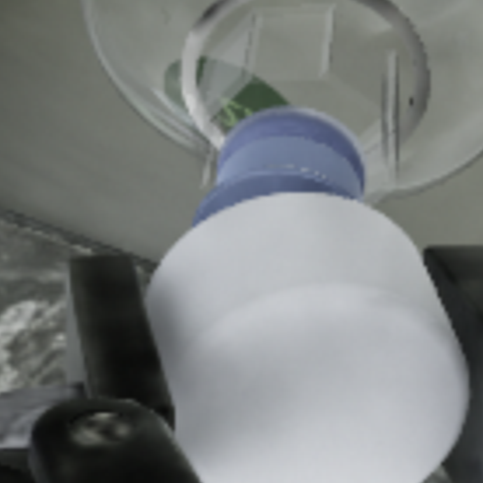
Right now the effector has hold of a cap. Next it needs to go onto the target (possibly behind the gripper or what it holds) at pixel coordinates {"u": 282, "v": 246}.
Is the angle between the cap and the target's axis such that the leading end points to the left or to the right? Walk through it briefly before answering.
Leading end at [284, 313]
10 mm back along its center line: [302, 370]
If it were straight, that would be at [276, 376]
The difference has a component of 24.9 px to the right
At about 9.68 px/mm, that's 24.9 / 9.68 = 2.6 mm
Its back end leans asin(2.6 / 10) = 15° that way, so its leading end points to the left
Answer: Left
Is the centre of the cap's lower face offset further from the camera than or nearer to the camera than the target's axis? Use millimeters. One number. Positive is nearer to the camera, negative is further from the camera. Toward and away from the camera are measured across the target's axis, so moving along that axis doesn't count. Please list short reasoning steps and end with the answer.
Leading end at [284, 313], target at [282, 246]
Gap along the axis ≈ 6.3 mm
Pushed straight on, it lands at [289, 276]
Its miss has a component of 29.0 px further from the camera
Scale that way ≈ 6.72 px/mm
Offset = 29.0 / 6.72 = 4.3 mm
Answer: -4.3
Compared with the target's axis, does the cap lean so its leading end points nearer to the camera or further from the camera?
Further
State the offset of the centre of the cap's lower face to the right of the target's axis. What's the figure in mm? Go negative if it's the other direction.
1.2
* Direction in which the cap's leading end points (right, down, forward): [-0.04, -0.50, 0.87]
